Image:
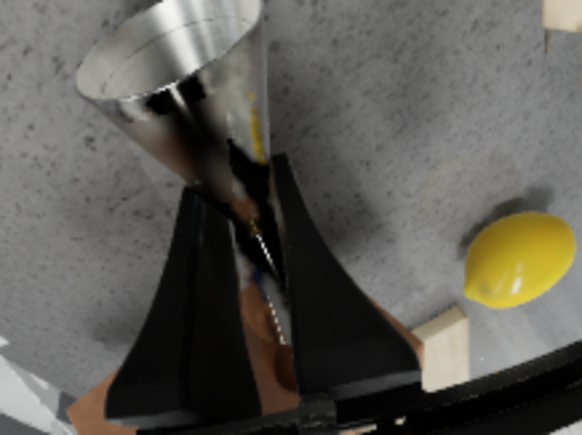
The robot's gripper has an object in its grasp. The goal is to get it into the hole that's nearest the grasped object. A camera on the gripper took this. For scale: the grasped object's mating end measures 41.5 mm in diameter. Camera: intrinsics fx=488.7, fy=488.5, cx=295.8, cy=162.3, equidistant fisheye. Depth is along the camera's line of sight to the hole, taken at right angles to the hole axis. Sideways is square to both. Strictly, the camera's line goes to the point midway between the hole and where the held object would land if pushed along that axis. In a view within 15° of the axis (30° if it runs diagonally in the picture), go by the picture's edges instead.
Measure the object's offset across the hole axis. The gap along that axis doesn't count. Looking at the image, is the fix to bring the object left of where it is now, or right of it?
The fix is to bring it left.
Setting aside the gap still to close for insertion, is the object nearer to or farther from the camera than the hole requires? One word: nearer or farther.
farther
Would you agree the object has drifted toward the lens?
No
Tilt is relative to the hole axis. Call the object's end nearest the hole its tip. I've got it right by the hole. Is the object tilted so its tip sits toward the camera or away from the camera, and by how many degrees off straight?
Tip toward the camera, 4.9°
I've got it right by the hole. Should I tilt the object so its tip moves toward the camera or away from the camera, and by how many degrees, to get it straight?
Tip away from the camera, 4.9°
